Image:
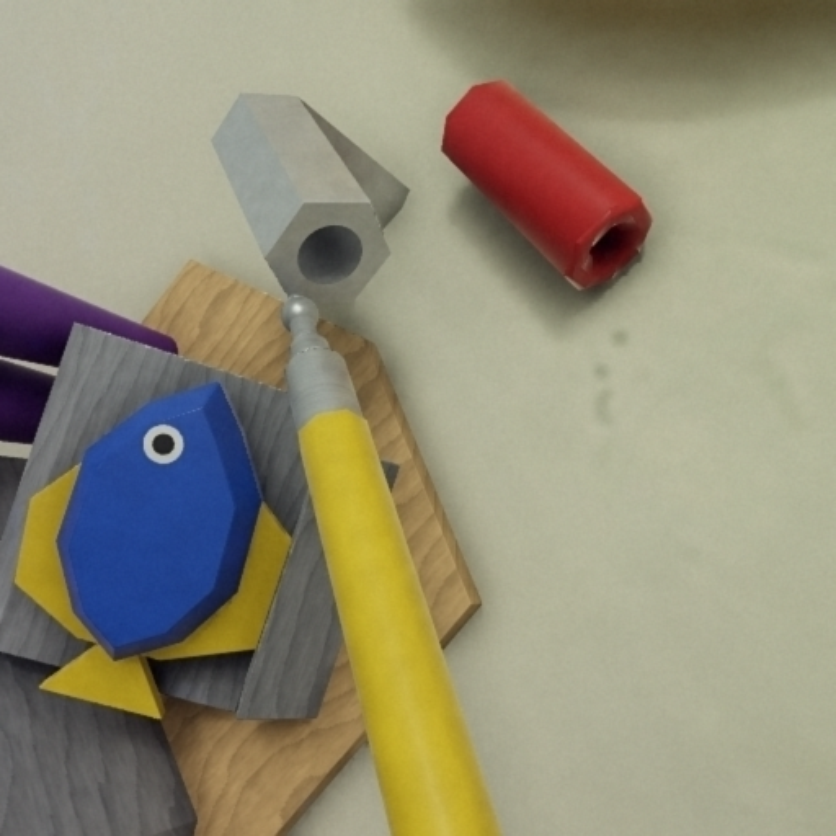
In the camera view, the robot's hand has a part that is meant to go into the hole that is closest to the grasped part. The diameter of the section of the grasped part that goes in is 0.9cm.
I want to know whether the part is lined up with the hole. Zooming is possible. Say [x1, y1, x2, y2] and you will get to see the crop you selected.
[230, 200, 450, 420]
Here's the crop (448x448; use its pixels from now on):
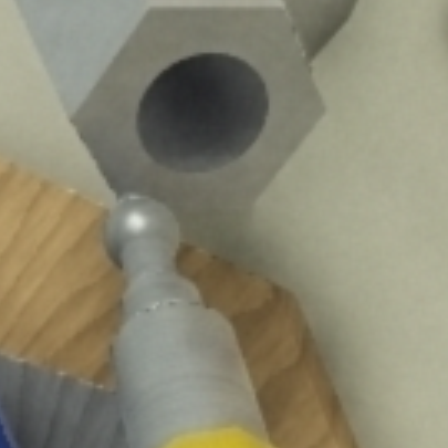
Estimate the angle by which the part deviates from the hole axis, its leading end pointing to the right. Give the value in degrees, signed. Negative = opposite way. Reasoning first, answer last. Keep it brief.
Leading end at (130, 200)
10 mm back along its center line: (153, 281)
If it were straight, that would be at (167, 277)
The difference has a component of 14.0 px to the left
At about 13.57 px/mm, that's 14.0 / 13.57 = 1.0 mm
Its back end leans asin(1.0 / 10) = 6° that way, so its leading end points to the right
=> +6
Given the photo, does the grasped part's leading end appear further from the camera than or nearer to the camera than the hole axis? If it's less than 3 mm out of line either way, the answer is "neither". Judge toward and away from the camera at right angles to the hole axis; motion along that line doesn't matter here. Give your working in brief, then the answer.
Leading end at (130, 200), hole at (203, 114)
Gap along the axis ≈ 0.3 mm
Pushed straight in, it lands at (129, 198)
Its miss has a component of 41.6 px further from the camera
Scale that way ≈ 10.63 px/mm
Offset = 41.6 / 10.63 = 3.9 mm
=> further
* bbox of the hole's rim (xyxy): [136, 52, 268, 173]
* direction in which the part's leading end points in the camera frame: [-0.28, -0.71, 0.65]
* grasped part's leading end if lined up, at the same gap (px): (204, 116)
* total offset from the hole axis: 8.9 mm
